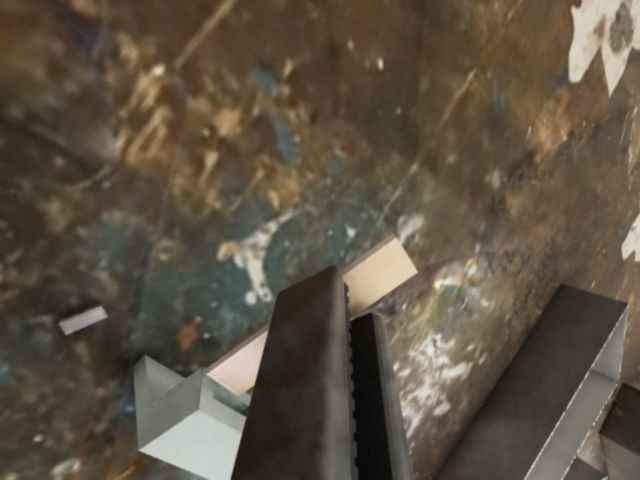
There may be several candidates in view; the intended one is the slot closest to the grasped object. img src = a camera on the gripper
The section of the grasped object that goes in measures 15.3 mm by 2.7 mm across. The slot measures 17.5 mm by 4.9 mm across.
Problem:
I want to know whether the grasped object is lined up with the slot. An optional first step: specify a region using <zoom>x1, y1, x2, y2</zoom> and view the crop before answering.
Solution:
<zoom>150, 290, 280, 420</zoom>
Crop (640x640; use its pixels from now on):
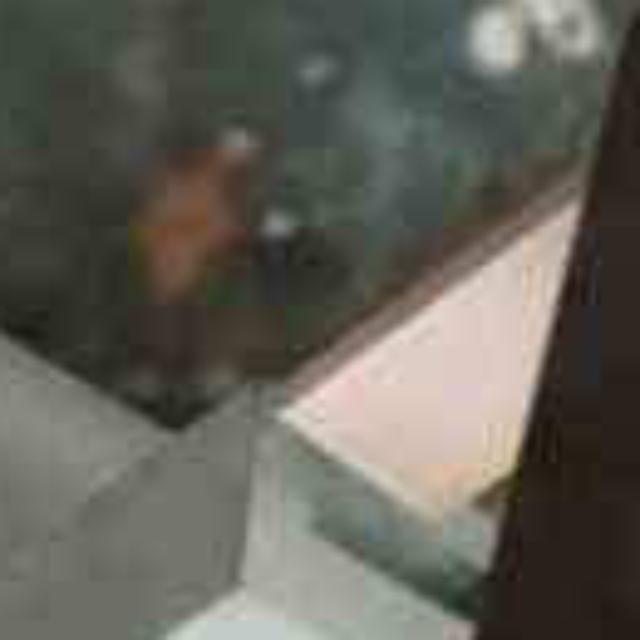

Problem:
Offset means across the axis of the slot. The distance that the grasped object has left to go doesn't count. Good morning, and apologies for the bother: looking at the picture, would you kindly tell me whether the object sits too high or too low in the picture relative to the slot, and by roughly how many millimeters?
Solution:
Too high, by 7.1 mm

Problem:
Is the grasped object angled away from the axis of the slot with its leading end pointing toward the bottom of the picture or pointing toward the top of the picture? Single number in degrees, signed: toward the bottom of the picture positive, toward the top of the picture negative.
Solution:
0

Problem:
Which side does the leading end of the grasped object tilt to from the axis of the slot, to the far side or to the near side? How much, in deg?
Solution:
Near side, 1 degree

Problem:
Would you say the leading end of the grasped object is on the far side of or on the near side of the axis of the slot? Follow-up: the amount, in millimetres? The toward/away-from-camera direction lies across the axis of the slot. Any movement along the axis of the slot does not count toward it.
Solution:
Near side, 4.6 mm

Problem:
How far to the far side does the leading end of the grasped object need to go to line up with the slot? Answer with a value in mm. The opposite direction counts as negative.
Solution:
4.6

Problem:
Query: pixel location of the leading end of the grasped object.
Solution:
(357, 456)

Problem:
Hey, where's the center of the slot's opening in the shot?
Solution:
(403, 553)

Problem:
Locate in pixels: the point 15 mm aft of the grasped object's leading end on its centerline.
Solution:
(528, 336)

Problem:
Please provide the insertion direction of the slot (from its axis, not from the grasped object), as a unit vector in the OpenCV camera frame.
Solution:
[-0.80, 0.59, 0.16]

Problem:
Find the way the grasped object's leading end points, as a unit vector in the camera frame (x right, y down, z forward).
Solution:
[-0.80, 0.59, 0.14]

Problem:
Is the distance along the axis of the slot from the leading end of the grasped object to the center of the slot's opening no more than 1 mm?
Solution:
No

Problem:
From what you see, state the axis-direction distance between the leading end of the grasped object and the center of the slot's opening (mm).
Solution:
3.6 mm

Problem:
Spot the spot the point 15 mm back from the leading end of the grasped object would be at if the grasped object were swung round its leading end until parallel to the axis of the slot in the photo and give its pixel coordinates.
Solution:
(527, 338)

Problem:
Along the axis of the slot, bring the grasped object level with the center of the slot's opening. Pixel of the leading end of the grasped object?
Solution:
(317, 484)

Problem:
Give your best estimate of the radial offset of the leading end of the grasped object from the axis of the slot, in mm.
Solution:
8.5 mm
